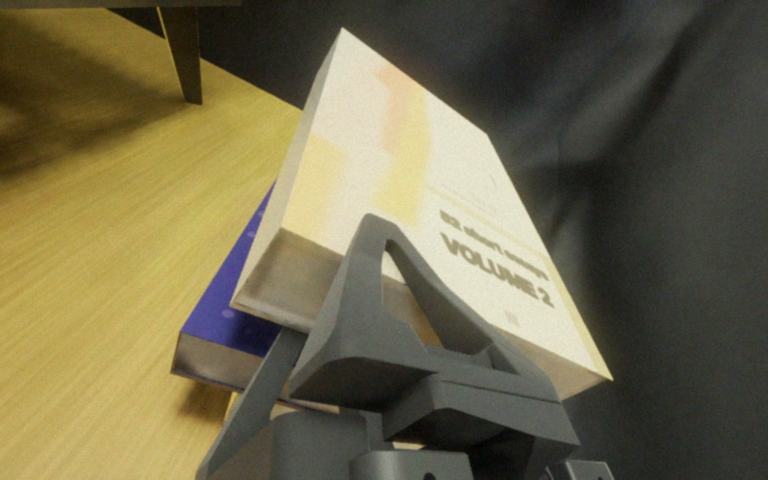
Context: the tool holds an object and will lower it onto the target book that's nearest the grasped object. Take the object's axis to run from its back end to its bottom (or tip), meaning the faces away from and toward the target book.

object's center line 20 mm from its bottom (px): (416, 182)
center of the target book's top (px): (389, 226)
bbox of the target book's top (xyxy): [177, 117, 540, 444]
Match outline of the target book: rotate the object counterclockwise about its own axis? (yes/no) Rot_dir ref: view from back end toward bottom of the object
no
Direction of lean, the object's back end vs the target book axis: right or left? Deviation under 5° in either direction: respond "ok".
right
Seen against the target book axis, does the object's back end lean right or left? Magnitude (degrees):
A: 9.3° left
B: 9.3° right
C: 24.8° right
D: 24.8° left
B
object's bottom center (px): (399, 201)
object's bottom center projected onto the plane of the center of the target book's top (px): (386, 224)
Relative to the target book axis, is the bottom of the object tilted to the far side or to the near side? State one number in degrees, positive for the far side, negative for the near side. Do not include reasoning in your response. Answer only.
+0.7
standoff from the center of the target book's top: 22.7 mm
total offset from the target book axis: 3.0 mm
